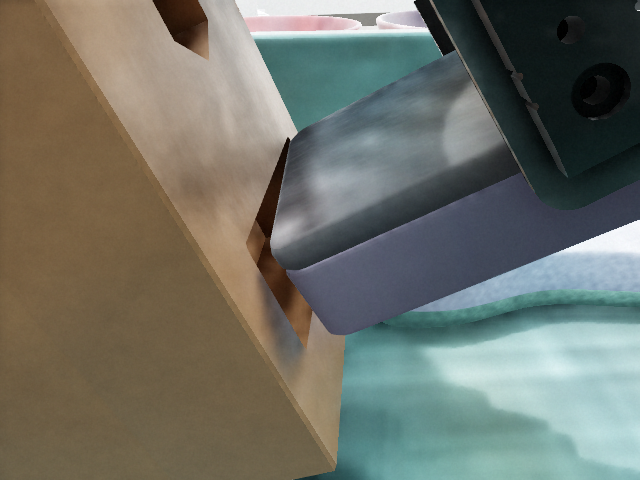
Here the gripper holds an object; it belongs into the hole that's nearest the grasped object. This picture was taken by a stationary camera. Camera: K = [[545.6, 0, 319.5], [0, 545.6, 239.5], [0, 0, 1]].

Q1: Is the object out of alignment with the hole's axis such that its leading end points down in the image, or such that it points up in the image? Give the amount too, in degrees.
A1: 5.5° down
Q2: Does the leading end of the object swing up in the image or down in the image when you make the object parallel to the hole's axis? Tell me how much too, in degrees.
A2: 5.5° up
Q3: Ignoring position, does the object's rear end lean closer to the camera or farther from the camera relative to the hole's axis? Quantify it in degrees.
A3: 0.7° closer
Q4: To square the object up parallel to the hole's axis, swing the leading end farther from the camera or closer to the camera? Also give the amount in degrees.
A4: 0.7° closer
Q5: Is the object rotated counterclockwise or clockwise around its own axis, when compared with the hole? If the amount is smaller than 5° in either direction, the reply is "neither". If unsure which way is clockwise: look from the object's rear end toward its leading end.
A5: neither
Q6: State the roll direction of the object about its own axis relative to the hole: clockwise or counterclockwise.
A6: Counterclockwise
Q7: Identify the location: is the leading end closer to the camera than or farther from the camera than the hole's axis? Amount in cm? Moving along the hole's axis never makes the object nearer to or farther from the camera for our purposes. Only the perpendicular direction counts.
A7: 0.2 cm closer
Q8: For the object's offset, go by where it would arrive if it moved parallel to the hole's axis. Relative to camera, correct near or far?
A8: Far
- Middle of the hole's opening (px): (295, 227)
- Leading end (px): (305, 225)
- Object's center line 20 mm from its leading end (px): (388, 187)
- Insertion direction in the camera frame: [-0.91, 0.31, 0.28]
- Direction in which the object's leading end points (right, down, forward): [-0.87, 0.39, 0.29]
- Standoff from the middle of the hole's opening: 0.3 cm
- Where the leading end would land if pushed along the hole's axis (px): (294, 229)
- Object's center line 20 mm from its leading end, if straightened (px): (392, 195)
